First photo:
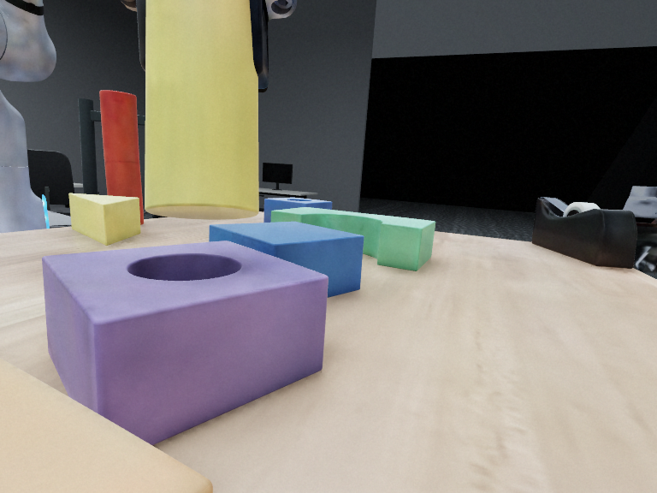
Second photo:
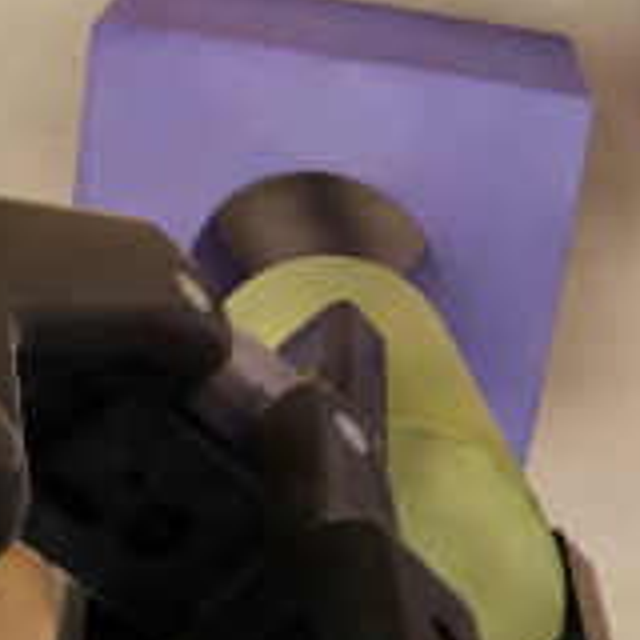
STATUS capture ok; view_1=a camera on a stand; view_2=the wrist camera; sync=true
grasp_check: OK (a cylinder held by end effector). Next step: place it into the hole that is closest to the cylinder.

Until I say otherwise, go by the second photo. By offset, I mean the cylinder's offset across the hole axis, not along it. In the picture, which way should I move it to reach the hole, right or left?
left

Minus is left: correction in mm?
-4 mm

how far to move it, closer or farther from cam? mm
closer, 5 mm

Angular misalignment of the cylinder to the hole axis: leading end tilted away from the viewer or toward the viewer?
Away

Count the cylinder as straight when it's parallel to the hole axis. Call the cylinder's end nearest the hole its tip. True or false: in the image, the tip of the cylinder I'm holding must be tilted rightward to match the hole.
True

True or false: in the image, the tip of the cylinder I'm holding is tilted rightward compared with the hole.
False
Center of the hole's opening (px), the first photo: [187, 265]
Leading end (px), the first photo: [204, 213]
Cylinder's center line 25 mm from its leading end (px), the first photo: [204, 144]
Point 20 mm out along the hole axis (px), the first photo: [187, 211]
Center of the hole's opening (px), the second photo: [312, 290]
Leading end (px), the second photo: [324, 386]
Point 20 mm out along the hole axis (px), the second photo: [301, 349]
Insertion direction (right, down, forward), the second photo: [0.01, -0.26, 0.96]
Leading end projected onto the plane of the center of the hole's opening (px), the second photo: [332, 324]
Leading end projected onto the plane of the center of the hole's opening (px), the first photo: [204, 267]
